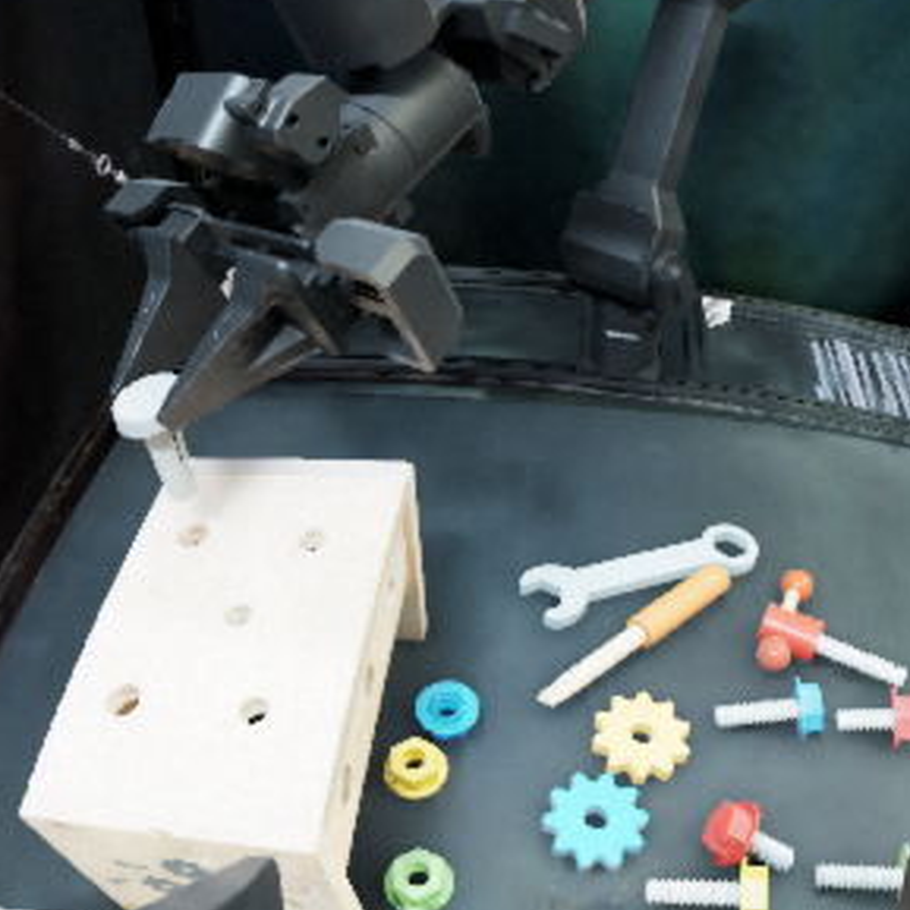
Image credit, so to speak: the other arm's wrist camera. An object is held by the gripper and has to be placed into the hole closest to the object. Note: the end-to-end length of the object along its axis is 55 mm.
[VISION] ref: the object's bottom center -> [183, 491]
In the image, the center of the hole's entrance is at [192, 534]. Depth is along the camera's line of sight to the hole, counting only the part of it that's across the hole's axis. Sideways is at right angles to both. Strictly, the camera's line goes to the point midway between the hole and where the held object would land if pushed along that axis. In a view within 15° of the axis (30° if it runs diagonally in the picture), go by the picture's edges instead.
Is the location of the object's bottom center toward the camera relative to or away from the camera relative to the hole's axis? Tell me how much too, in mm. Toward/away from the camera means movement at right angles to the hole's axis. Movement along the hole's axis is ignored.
Can't tell exactly from this view: somewhere between 6.0 mm toward and 4.0 mm away. A closer look or another angle would help.
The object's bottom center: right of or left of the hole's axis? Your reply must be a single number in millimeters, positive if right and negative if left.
2.9
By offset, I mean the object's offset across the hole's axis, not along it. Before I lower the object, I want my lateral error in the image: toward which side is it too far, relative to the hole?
The right.
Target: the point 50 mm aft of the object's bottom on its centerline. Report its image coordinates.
[151, 404]
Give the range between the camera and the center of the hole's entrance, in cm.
40.8 cm
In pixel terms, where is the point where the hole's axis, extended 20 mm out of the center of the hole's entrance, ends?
[181, 503]
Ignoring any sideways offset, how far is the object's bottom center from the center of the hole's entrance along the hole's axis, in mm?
25.7 mm
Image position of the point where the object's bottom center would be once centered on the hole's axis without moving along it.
[178, 494]
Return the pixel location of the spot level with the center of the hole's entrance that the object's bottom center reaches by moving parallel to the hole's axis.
[197, 531]
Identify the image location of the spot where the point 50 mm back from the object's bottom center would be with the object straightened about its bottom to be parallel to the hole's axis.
[154, 403]
